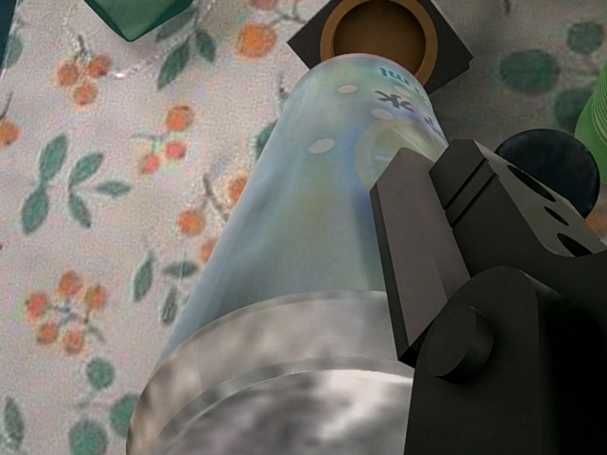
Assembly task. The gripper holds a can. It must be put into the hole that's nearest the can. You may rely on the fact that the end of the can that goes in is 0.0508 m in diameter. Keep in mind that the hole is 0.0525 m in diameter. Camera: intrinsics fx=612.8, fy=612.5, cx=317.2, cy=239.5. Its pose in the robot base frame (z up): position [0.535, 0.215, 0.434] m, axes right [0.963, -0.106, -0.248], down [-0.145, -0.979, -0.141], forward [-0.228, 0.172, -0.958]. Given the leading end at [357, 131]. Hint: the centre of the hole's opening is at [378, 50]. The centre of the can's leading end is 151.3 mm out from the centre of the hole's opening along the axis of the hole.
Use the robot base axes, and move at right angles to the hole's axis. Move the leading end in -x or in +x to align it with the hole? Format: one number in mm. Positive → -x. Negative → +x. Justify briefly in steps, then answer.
Move right ≈ -0.5 mm, along [0.97, -0.19, -0.14]
Move down in the image ≈ 0.5 mm, along [-0.23, -0.79, -0.57]
x: -0.5 × 0.97 + 0.5 × -0.23 = -0.6 mm
=> +0.6

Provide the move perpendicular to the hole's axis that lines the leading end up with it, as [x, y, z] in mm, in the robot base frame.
[-0.6, -0.3, -0.2]

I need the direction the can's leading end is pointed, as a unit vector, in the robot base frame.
[-0.07, 0.59, -0.80]

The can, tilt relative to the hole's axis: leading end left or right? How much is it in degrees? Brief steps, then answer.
Leading end at [357, 131]
50 mm back along its center line: [355, 189]
If it were straight, that would be at [341, 189]
The difference has a component of 13.8 px right
At about 3.85 px/mm, that's 13.8 / 3.85 = 3.6 mm
Its rear end leans asin(3.6 / 50) = 4° that way, so its leading end points left
=> Left, 4 degrees
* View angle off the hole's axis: 10 degrees
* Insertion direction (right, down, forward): [0.14, -0.45, 0.88]
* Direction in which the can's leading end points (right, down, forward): [0.06, -0.46, 0.89]
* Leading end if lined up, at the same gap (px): [355, 133]
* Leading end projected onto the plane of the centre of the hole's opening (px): [378, 49]
